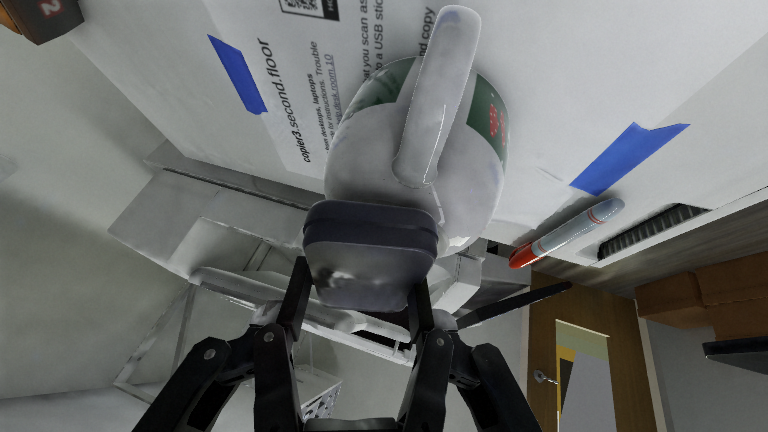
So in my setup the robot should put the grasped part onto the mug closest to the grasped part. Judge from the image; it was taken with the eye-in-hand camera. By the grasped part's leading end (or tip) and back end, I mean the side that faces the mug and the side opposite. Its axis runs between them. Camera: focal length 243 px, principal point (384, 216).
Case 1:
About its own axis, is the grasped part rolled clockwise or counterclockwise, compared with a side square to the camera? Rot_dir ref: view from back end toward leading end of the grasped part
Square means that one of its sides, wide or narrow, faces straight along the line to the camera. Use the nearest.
clockwise

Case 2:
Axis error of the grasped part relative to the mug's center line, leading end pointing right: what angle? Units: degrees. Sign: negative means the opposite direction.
-15

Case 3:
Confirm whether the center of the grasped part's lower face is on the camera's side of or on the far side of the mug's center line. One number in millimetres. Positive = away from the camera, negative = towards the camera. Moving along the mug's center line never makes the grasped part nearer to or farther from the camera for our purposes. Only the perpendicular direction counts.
4.3

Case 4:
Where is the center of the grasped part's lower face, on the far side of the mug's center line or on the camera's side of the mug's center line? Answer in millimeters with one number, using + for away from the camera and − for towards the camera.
4.3

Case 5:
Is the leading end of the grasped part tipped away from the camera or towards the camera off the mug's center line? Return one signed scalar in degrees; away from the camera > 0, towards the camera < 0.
9

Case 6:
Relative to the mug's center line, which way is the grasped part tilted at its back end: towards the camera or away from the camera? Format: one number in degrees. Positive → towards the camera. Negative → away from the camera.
9
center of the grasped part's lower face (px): (368, 253)
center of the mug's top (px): (391, 236)
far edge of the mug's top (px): (383, 254)
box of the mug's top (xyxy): [339, 203, 447, 261]
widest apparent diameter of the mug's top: 113 px
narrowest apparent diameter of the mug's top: 48 px
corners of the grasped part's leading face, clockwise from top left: (306, 194), (444, 207), (402, 285), (323, 280)
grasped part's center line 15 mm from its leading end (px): (367, 277)
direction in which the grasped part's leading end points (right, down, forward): [0.02, -0.81, 0.59]
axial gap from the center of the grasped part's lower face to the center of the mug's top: 13.1 mm
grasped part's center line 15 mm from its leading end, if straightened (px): (359, 277)
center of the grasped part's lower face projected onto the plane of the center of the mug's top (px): (375, 234)
